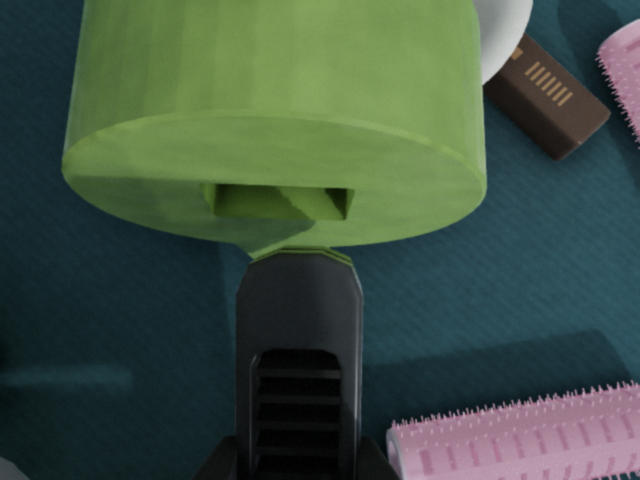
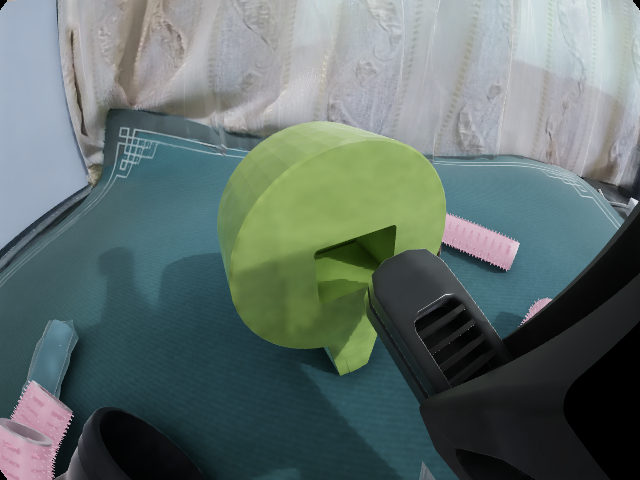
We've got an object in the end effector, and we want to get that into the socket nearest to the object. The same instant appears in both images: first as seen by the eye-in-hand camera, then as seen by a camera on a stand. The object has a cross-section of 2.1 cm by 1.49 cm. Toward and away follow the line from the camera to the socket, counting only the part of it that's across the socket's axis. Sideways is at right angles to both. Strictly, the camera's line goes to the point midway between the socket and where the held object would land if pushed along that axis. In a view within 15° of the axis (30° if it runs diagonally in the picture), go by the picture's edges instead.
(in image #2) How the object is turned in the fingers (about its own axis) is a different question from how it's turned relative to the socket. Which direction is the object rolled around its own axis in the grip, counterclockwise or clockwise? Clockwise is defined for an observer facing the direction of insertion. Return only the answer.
counterclockwise
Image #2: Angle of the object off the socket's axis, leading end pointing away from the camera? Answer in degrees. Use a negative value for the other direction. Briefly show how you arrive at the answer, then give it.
If it were straight, the object would be seen about 54° from end-on
It's seen about 70° from end-on
Its tail end leans 70 - 54 = 16° farther from the camera, so its leading end points closer to the camera
=> -16
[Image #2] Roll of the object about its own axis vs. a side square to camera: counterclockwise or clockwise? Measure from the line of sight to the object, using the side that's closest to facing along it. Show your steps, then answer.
Across its leading end, its midline runs from (367, 279) to (410, 259)
Square to the camera, that would run from (368, 284) to (411, 253)
So it's rolled about 28° clockwise
=> clockwise
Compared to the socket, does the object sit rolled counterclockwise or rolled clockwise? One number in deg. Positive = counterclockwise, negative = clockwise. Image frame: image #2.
4
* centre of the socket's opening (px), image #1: (278, 203)
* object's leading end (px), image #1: (302, 248)
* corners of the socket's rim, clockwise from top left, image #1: (197, 182), (356, 188), (345, 220), (214, 216)
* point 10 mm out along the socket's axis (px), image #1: (276, 256)
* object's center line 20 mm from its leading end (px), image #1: (301, 361)
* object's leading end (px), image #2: (390, 268)
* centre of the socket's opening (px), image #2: (358, 265)
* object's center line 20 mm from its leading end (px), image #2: (432, 330)
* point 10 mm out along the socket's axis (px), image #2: (377, 286)
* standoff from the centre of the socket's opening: 9.1 mm
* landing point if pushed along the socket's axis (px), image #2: (371, 251)
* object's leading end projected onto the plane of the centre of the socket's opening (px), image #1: (304, 199)
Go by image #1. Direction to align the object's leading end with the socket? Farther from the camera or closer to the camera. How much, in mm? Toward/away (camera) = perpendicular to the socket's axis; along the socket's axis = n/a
3.5 mm farther
